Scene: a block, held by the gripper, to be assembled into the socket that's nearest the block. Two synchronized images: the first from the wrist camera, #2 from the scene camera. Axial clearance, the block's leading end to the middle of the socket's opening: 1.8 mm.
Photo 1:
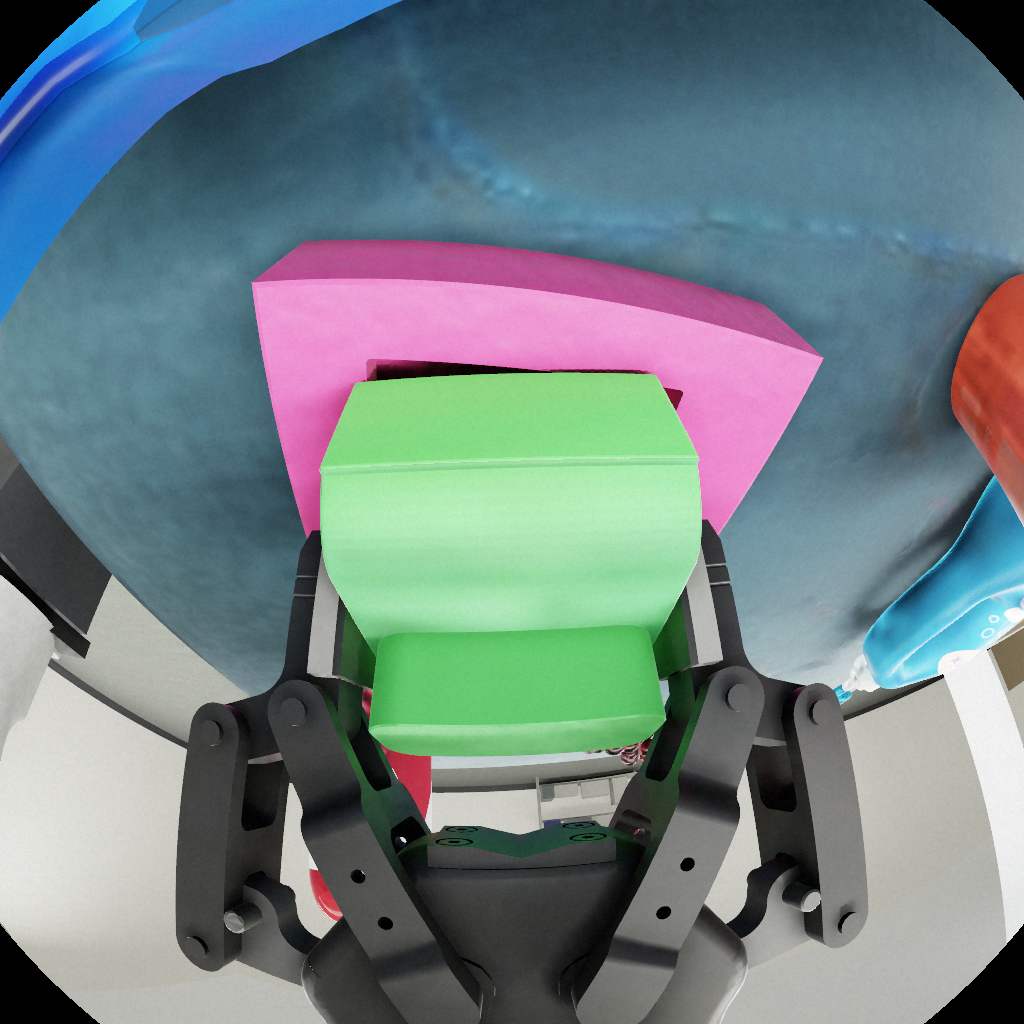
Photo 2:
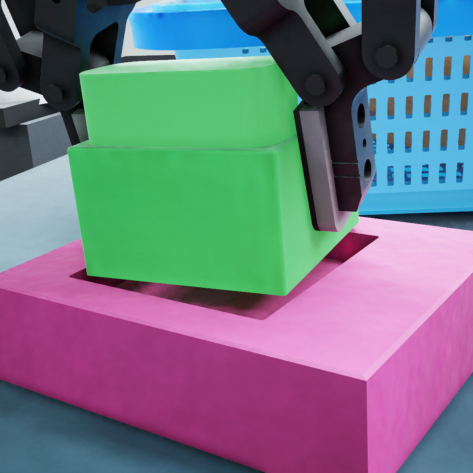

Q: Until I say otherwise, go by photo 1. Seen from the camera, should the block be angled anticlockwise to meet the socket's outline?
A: No
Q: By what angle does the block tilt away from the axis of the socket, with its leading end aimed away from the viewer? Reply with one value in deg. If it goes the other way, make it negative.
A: 0
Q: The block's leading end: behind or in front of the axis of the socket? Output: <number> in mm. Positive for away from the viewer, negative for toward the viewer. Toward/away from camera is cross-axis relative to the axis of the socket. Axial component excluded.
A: -3
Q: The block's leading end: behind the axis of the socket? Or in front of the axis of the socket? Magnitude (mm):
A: 3 mm in front
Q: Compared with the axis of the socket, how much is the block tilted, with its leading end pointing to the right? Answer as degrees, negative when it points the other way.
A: 1
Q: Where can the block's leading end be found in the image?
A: [508, 486]
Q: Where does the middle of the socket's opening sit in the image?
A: [511, 489]
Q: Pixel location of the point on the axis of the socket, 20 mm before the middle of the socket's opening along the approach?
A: [516, 553]
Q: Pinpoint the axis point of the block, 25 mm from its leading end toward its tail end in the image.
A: [512, 571]
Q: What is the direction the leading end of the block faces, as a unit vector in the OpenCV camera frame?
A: [-0.03, -0.74, 0.68]
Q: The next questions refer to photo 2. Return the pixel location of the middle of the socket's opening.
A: [228, 255]
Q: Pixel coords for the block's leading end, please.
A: [229, 246]
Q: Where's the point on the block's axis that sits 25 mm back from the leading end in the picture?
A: [222, 166]
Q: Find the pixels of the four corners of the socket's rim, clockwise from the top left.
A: [67, 276], [204, 211], [380, 236], [263, 320]
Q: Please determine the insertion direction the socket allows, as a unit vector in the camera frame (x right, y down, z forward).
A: [0.07, 0.94, 0.32]
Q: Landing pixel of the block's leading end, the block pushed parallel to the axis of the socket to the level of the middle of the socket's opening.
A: [230, 252]
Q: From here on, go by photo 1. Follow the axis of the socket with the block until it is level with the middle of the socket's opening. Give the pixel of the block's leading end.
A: [508, 480]
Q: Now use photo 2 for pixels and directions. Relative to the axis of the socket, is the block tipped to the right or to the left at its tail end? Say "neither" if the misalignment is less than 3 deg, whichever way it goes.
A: neither
